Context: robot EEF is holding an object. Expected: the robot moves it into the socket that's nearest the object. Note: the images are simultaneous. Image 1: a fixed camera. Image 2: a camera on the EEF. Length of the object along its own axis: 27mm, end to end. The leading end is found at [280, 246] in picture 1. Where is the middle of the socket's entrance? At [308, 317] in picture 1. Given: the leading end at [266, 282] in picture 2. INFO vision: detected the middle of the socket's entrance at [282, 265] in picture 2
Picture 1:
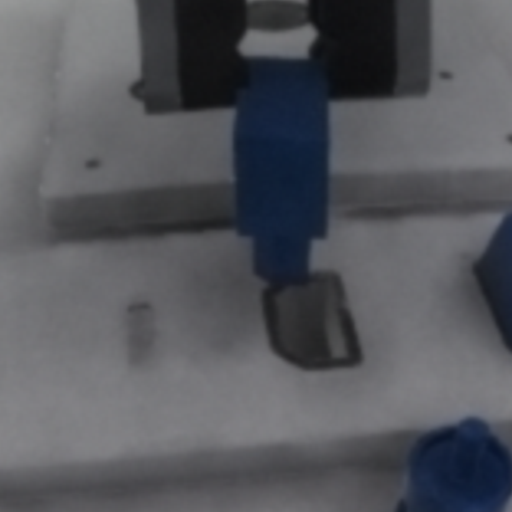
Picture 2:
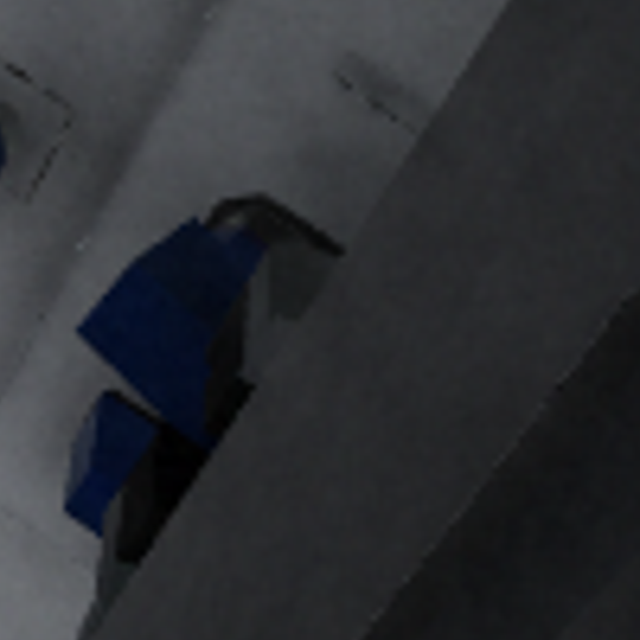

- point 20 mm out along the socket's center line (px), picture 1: [313, 221]
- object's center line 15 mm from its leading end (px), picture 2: [217, 326]
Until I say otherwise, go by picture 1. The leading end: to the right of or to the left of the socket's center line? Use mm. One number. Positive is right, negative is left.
-4.8
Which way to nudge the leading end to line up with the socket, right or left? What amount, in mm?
right, 4.8 mm
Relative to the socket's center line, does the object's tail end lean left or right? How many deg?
right, 1°
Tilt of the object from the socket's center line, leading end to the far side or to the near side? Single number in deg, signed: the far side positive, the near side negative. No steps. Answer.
2
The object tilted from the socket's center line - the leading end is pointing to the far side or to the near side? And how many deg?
far side, 2°
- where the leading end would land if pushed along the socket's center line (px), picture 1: [279, 316]
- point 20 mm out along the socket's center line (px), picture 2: [228, 322]
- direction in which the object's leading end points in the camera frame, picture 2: [0.37, -0.39, 0.84]
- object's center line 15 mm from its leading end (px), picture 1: [284, 167]
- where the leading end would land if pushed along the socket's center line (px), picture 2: [305, 241]
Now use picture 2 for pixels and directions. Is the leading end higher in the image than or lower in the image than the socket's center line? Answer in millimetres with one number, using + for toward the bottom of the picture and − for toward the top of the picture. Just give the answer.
-3.7
